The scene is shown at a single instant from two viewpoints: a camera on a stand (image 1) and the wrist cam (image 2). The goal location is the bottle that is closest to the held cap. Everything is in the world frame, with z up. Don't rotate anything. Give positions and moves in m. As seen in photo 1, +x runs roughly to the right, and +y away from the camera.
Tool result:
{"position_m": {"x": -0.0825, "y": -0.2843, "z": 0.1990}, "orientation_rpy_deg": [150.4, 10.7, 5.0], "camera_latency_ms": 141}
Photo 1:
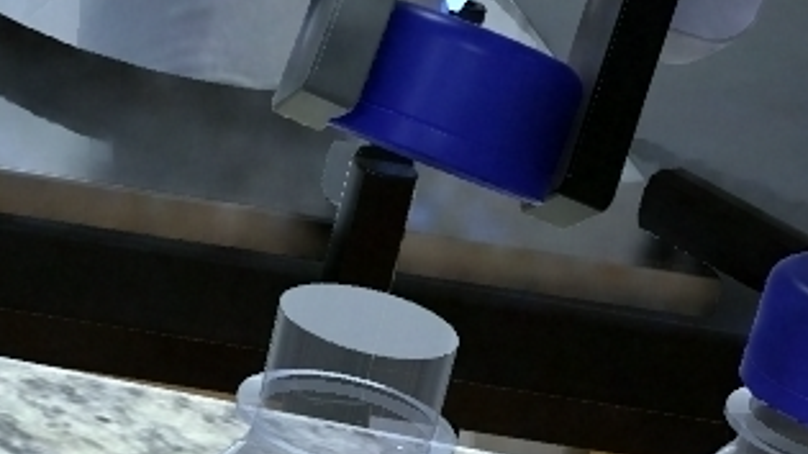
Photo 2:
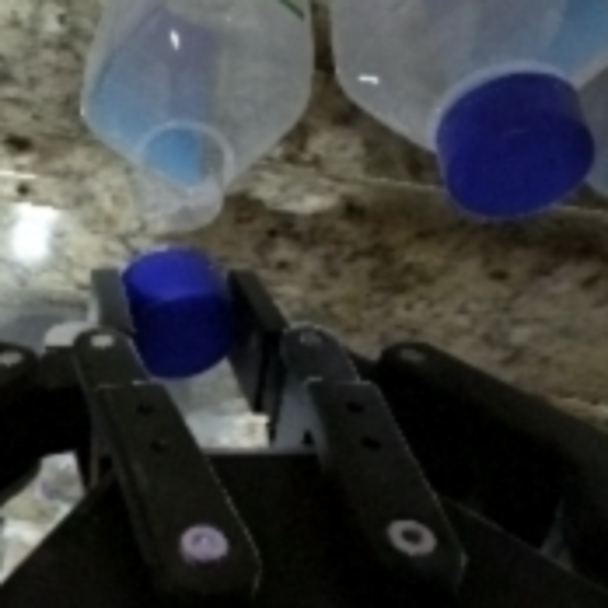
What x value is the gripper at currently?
-0.0825

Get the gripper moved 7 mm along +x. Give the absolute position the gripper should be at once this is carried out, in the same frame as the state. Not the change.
{"x": -0.0755, "y": -0.2843, "z": 0.1990}

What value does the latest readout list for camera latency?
141 ms
